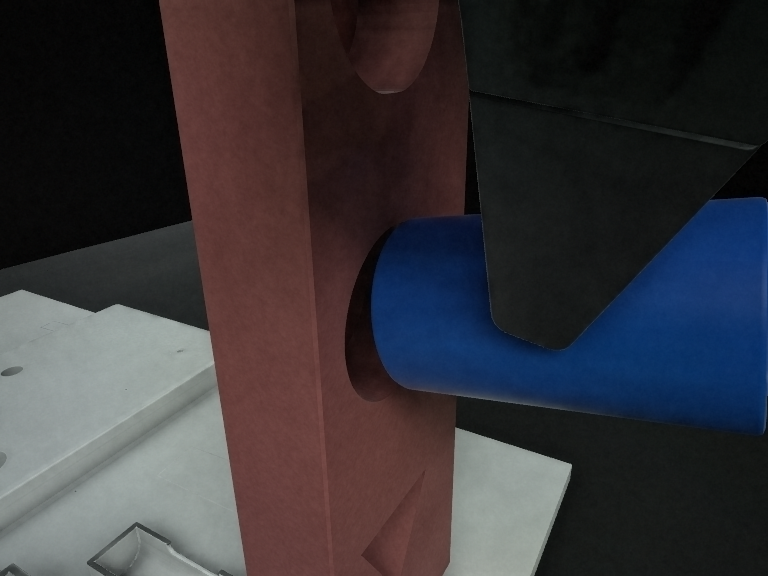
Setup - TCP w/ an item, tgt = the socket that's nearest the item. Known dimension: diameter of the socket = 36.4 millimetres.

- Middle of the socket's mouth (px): (394, 313)
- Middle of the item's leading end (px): (415, 303)
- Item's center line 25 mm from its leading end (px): (540, 307)
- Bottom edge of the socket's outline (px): (374, 402)
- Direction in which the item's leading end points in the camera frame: [-0.84, -0.02, 0.55]
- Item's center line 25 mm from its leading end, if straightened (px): (540, 331)
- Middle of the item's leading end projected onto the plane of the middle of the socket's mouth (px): (397, 299)
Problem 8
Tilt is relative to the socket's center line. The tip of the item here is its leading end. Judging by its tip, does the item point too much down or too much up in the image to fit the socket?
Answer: down
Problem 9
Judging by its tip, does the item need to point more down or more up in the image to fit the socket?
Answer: up
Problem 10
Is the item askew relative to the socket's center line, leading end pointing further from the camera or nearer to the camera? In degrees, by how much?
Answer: Further, 6 deg
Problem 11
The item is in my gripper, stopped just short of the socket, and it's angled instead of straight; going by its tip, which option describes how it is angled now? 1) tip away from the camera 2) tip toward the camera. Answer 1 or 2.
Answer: 1
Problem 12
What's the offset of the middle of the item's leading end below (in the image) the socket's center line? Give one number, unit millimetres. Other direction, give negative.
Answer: -3
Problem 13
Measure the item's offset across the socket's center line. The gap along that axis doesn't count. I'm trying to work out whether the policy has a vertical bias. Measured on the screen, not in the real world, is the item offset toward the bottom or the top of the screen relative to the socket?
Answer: Top
